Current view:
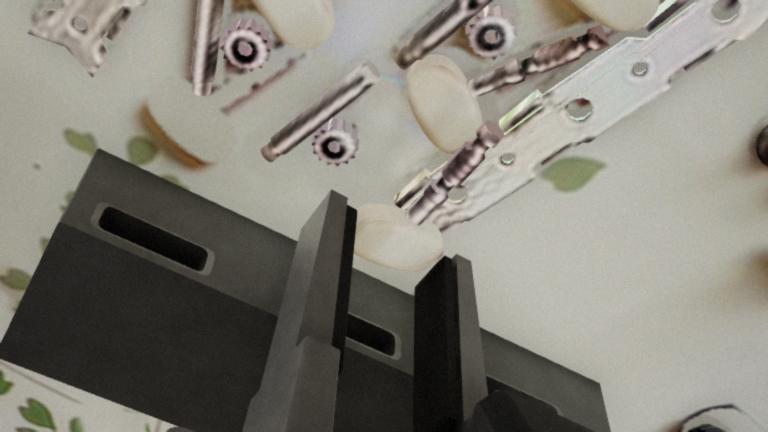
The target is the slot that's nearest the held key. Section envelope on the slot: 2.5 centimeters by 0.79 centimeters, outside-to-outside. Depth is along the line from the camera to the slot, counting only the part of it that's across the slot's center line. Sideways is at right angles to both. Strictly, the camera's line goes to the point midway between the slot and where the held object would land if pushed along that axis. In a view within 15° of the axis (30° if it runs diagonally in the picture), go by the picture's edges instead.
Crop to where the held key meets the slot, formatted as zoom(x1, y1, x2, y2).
zoom(180, 70, 510, 400)
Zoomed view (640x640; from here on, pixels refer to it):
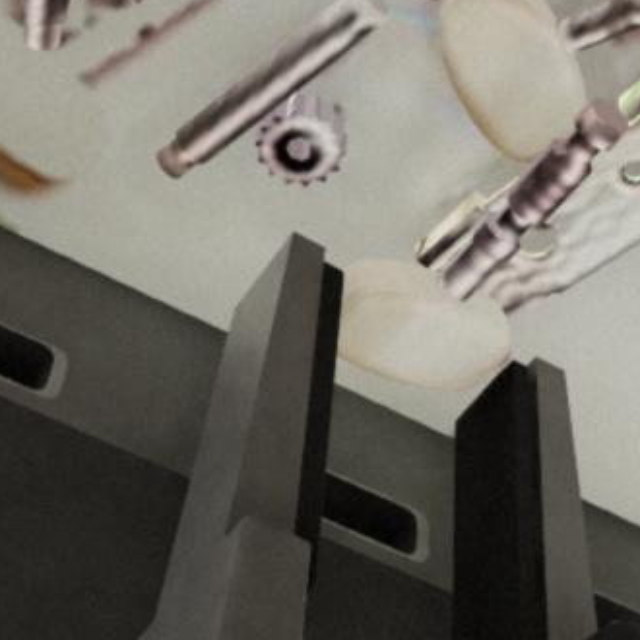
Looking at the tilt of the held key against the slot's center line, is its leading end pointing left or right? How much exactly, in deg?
left, 3 degrees
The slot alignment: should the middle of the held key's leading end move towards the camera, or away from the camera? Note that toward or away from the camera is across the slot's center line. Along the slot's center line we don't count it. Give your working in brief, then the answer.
Leading end at (383, 364), slot at (331, 497)
Gap along the axis ≈ 22.3 mm
Pushed straight in, it lands at (289, 481)
Its miss has a component of 14.2 px towards the camera
Scale that way ≈ 5.17 px/mm
Offset = 14.2 / 5.17 = 2.7 mm
Answer: away
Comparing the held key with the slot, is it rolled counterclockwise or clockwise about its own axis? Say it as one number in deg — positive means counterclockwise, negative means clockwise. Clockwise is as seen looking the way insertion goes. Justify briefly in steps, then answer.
Across its leading end, its midline runs from (320, 343) to (442, 383)
Matched to the slot, that would run from (320, 330) to (444, 396)
So it's rolled about 14° counterclockwise
Answer: 14
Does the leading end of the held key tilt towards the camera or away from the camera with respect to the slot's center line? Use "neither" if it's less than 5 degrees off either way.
neither
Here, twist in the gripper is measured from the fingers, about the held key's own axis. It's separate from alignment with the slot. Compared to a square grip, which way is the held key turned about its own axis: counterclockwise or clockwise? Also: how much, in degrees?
counterclockwise, 13 degrees
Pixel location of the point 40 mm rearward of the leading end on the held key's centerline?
(597, 126)
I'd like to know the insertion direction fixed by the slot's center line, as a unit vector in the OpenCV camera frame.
[-0.52, 0.67, 0.53]
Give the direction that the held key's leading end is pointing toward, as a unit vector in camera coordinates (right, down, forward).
[-0.56, 0.64, 0.53]
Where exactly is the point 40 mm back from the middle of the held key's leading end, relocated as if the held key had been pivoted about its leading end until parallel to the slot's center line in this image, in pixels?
(582, 112)
